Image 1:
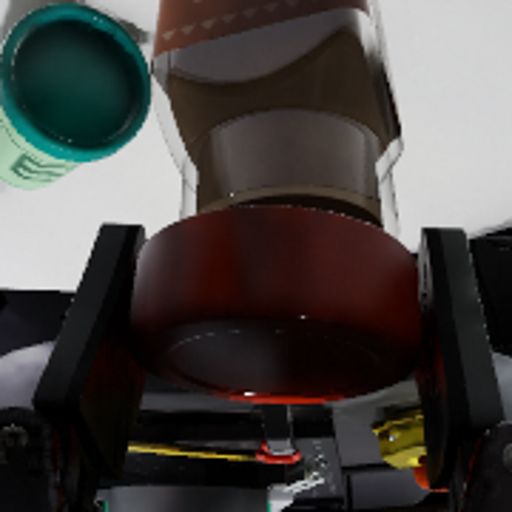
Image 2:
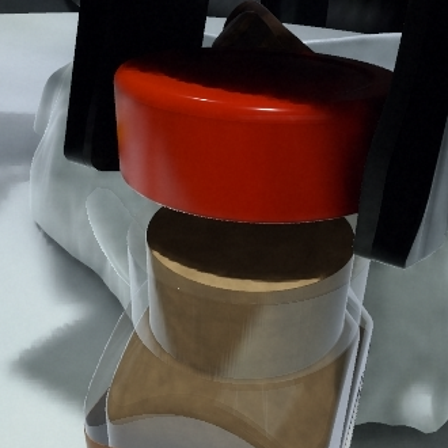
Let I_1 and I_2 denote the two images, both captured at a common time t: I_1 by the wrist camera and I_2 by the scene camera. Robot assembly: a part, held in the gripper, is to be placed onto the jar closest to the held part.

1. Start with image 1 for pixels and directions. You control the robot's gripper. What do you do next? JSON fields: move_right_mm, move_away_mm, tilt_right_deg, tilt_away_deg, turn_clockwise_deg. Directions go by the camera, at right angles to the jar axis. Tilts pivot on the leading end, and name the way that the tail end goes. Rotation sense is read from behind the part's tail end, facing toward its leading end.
{"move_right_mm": 2.2, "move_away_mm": 5.6, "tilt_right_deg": 4, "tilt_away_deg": 2, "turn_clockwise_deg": 0}
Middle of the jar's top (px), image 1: (289, 244)
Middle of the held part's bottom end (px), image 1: (277, 278)
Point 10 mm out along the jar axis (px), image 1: (291, 297)
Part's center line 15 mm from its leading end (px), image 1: (272, 367)
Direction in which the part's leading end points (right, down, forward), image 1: [0.04, -0.81, 0.58]
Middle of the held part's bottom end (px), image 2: (266, 163)
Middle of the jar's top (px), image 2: (254, 228)
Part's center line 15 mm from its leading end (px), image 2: (269, 70)
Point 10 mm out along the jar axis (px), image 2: (257, 172)
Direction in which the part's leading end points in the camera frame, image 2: [-0.08, 0.91, 0.41]
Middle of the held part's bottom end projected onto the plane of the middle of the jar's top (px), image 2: (263, 211)
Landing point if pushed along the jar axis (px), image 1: (275, 229)

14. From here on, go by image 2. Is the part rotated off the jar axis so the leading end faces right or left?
Right

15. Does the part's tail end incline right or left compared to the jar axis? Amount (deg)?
Left, 2.1 degrees

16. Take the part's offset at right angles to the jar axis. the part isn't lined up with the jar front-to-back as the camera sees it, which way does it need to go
forward, toward the camera

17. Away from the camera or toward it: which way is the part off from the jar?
away

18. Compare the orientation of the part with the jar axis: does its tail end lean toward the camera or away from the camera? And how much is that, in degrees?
Away, 3.9 degrees

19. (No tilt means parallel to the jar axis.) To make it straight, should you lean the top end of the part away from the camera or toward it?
toward
